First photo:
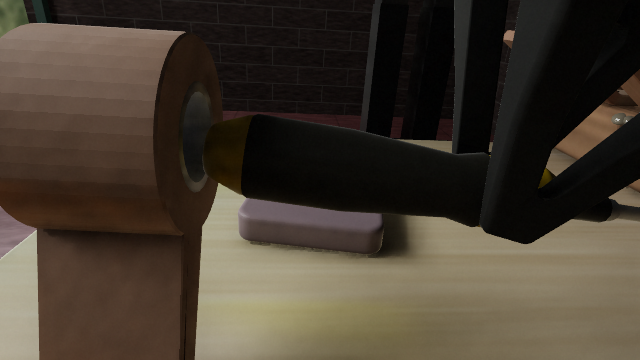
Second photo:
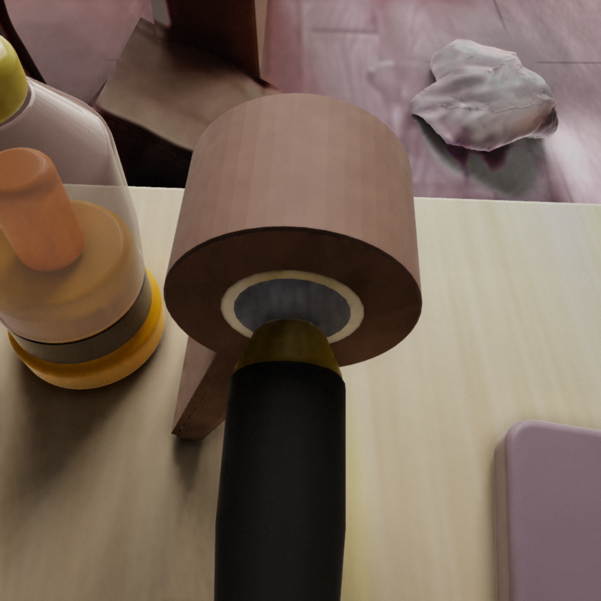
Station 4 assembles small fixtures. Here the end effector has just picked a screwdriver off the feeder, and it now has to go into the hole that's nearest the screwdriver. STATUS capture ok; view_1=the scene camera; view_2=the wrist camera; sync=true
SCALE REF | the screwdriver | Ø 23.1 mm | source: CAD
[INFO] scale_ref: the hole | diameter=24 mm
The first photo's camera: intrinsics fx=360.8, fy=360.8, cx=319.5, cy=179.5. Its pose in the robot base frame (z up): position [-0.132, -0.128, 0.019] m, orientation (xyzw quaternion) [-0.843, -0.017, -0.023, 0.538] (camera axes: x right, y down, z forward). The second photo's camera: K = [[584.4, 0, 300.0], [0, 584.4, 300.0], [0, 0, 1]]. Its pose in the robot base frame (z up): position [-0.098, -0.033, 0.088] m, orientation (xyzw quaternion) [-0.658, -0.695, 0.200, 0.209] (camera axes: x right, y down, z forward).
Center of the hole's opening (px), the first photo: (198, 137)
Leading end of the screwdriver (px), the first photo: (205, 148)
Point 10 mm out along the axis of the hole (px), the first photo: (236, 139)
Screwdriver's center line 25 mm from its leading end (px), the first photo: (296, 162)
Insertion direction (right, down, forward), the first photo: [-1.00, -0.05, -0.02]
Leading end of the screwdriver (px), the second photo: (290, 326)
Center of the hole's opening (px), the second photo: (292, 312)
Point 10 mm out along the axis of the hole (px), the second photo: (289, 355)
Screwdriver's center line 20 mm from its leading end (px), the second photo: (285, 420)
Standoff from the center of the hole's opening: 1.5 mm
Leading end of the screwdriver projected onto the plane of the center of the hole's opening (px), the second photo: (290, 320)
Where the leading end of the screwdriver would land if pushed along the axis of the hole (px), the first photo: (199, 148)
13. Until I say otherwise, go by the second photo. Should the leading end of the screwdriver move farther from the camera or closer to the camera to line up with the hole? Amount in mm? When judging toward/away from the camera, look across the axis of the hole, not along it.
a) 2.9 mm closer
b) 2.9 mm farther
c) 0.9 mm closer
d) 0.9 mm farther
a
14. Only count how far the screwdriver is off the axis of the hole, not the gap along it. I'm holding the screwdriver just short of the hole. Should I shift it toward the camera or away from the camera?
I should shift it toward the camera.
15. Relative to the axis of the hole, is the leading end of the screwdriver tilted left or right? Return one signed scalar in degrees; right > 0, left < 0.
-1
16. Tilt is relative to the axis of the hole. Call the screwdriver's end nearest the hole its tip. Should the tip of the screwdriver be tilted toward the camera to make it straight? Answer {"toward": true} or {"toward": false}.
{"toward": false}
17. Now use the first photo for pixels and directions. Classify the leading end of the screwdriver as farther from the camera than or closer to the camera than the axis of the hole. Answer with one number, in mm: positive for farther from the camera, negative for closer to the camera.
+0.7
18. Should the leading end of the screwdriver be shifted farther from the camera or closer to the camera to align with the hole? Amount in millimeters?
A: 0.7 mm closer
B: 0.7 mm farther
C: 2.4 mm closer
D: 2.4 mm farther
A
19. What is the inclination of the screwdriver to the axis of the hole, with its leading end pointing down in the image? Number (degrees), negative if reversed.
-6
